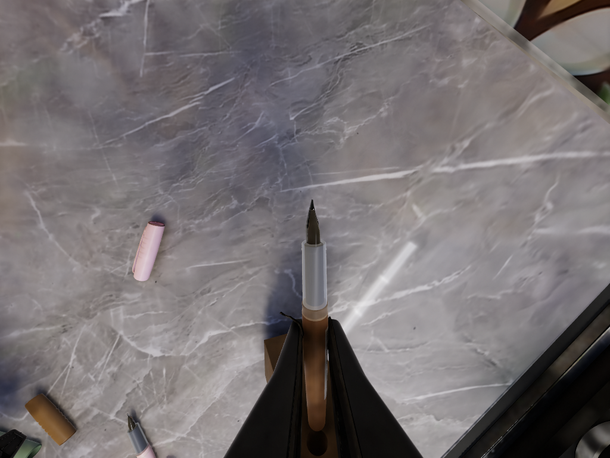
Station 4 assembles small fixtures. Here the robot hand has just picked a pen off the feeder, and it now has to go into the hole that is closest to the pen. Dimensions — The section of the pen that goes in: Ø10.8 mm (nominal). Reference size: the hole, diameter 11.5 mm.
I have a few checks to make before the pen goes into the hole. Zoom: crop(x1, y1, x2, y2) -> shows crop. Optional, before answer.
crop(260, 318, 400, 458)
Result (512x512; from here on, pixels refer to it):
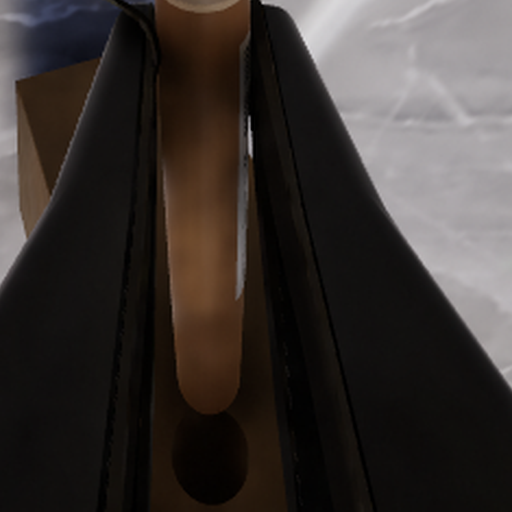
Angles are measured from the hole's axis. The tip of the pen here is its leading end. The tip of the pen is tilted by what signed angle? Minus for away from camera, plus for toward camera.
-11°
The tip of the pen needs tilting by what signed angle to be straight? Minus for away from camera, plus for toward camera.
+11°
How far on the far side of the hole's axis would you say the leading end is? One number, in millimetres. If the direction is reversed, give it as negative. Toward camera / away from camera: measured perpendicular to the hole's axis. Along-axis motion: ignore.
+7.2
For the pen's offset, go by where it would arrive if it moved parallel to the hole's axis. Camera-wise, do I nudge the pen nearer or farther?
nearer
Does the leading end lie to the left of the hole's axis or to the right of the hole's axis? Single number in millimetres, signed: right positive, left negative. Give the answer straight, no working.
-0.2
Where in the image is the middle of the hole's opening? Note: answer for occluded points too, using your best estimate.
(210, 452)
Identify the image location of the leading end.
(208, 380)
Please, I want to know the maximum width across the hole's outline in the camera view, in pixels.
99 px
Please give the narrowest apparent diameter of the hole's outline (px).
78 px
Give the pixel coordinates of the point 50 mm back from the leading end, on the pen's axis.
(205, 136)
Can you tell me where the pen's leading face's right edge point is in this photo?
(238, 382)
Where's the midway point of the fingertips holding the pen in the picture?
(201, 52)
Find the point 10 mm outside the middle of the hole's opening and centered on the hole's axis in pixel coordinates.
(210, 392)
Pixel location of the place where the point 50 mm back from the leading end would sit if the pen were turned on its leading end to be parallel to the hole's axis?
(209, 82)
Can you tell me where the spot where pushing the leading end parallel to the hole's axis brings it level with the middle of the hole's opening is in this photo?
(208, 395)
